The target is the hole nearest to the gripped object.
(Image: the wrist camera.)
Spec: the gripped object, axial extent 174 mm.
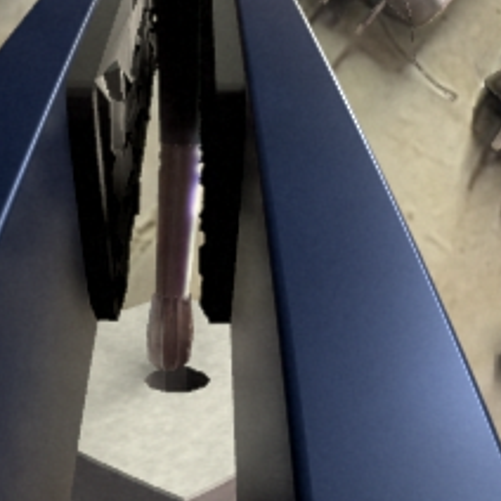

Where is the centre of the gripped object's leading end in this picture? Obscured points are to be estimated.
(168, 367)
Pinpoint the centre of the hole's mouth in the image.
(177, 379)
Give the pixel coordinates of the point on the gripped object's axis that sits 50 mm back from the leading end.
(171, 107)
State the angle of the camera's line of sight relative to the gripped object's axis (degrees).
49°
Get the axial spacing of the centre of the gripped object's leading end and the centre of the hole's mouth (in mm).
1.0 mm
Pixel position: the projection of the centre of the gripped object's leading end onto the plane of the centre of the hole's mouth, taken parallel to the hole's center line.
(168, 371)
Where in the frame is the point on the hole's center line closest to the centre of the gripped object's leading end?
(177, 375)
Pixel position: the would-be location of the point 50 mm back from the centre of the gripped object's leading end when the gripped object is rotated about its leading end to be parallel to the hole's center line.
(170, 113)
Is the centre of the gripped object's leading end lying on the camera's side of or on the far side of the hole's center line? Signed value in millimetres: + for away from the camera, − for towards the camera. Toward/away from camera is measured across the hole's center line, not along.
2.1
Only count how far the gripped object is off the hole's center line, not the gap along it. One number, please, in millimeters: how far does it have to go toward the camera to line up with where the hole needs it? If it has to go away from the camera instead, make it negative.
+2.1 mm
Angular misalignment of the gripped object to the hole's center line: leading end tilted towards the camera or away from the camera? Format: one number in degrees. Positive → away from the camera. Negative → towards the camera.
-3
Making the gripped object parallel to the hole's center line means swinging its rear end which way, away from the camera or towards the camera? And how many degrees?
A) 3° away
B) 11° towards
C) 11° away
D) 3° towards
D
